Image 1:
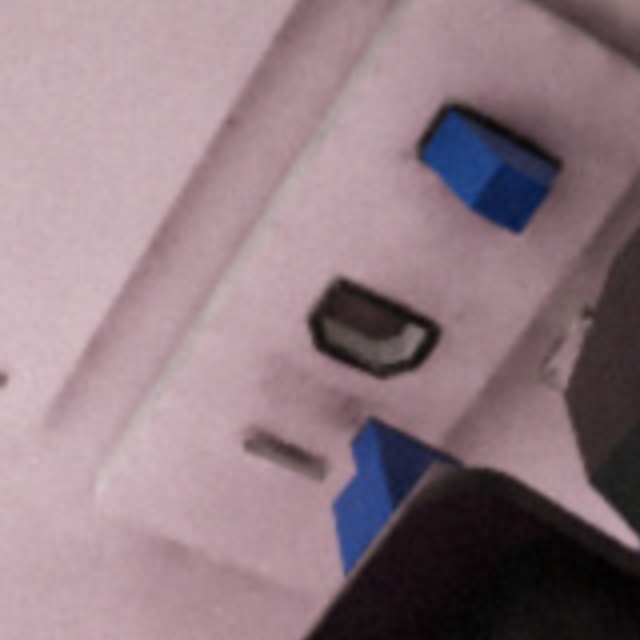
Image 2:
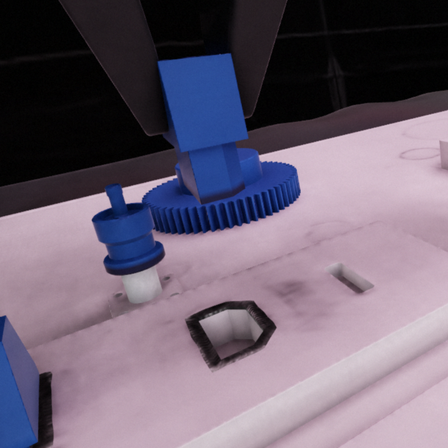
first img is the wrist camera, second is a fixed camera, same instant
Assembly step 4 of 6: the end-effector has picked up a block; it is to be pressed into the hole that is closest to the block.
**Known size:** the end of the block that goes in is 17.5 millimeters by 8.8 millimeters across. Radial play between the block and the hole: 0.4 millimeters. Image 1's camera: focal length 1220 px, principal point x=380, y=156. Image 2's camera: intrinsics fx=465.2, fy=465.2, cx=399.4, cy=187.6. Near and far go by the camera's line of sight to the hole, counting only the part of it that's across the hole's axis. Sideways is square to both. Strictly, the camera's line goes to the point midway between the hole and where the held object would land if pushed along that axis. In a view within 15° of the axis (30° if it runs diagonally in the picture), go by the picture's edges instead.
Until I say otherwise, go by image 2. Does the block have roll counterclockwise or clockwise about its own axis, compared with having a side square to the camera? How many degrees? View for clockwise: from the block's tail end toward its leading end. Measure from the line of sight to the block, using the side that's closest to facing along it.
counterclockwise, 9°

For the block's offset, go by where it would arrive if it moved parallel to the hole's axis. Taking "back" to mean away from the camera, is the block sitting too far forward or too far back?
too far back

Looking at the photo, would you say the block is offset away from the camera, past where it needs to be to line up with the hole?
Yes

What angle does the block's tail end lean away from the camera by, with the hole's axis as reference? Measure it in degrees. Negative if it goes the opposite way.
0

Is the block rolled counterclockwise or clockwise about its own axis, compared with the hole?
clockwise

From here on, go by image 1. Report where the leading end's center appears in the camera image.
x=401, y=460

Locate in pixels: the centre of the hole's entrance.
x=370, y=332

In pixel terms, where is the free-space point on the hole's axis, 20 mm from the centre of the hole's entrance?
x=387, y=397

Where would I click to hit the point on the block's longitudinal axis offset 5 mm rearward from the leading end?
x=406, y=480

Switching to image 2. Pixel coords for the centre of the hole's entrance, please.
x=231, y=327

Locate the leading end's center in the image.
x=215, y=188

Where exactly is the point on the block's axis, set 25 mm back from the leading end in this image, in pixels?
x=184, y=59

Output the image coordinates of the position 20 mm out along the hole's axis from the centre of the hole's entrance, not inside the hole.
x=209, y=241

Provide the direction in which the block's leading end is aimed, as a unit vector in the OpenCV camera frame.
[0.10, 0.94, 0.32]

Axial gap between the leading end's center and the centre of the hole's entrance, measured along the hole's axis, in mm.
28.9 mm

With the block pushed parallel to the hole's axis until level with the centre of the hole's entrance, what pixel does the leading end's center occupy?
x=245, y=312

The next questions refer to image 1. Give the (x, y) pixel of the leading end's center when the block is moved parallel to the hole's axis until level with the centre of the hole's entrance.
x=375, y=359
